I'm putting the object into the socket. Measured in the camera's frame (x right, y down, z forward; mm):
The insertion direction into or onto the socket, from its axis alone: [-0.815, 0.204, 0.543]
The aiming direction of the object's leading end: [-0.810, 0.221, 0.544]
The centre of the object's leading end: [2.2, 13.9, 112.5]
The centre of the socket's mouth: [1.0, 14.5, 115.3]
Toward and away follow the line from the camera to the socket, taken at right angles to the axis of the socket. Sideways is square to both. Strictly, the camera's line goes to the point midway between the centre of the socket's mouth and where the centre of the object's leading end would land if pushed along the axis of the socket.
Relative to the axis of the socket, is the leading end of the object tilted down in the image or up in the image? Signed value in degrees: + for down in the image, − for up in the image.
1

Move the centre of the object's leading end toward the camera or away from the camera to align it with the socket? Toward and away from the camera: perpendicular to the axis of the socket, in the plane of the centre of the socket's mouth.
away

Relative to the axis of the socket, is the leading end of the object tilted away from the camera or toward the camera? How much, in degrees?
0°
